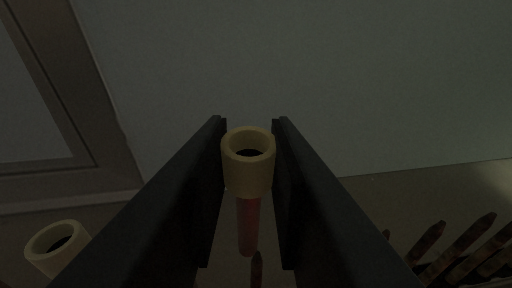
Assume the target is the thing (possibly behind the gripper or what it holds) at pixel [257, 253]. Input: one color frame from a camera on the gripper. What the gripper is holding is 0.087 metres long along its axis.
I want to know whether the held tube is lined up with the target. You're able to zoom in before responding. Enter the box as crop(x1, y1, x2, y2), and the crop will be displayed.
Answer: crop(210, 180, 310, 280)
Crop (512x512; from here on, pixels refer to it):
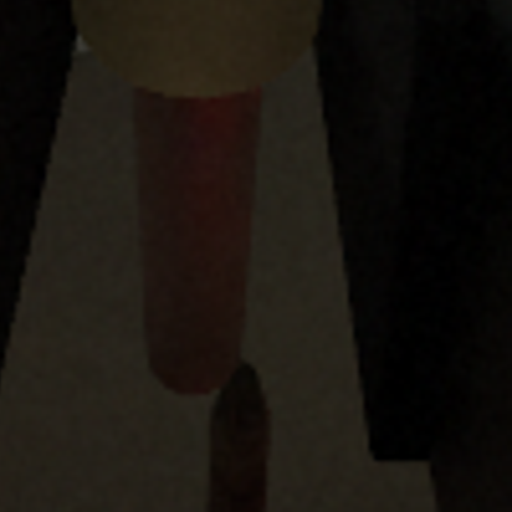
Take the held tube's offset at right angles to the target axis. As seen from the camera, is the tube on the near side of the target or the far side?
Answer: near
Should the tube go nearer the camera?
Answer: No
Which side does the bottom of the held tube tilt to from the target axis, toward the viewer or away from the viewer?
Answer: away
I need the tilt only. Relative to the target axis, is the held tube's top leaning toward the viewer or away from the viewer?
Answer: toward
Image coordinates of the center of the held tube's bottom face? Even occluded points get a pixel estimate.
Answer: [194, 344]
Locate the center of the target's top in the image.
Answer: [242, 375]
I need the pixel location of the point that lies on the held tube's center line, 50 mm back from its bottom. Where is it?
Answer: [197, 104]
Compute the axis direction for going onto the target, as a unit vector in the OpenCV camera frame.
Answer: [-0.02, 0.83, 0.56]
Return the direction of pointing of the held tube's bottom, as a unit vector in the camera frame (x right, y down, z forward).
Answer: [-0.03, 0.77, 0.63]
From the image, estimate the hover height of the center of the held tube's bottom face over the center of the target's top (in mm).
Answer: 14.1 mm
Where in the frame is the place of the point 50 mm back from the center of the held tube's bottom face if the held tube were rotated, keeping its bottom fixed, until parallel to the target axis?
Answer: [193, 66]
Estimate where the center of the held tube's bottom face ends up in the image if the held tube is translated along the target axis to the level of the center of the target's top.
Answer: [194, 402]
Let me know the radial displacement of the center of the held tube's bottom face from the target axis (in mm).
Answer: 7.3 mm
